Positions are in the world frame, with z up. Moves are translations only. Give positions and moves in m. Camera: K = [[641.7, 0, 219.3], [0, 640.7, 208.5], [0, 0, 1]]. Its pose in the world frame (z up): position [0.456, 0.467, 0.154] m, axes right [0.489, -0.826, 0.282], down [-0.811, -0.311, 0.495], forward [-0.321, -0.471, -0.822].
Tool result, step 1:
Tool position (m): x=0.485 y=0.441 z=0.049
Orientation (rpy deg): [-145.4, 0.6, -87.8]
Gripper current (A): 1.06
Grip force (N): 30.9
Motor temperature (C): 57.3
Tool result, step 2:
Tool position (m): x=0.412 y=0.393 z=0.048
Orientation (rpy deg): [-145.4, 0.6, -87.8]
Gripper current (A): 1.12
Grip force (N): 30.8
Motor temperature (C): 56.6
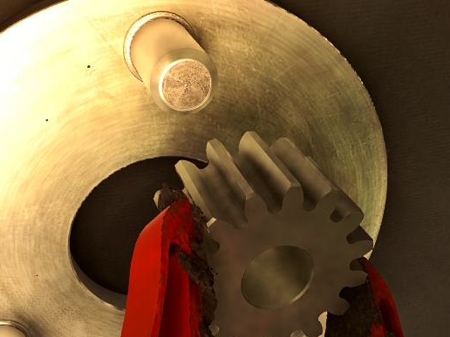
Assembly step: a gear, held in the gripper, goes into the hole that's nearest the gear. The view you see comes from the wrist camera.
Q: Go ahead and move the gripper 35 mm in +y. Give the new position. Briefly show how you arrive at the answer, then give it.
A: Now at x=0.412 y=0.393 z=0.048
Move by x=0.000 y=0.035 z=0.000
x: 0.412 + 0.000 = 0.412
y: 0.393 + 0.035 = 0.428
z: 0.048 + 0.000 = 0.048
Answer: x=0.412 y=0.428 z=0.048

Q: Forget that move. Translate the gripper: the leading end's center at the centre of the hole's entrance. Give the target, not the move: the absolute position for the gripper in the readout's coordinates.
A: x=0.387 y=0.394 z=0.022

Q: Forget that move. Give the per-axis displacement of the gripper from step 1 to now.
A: x=-0.073 y=-0.048 z=-0.001
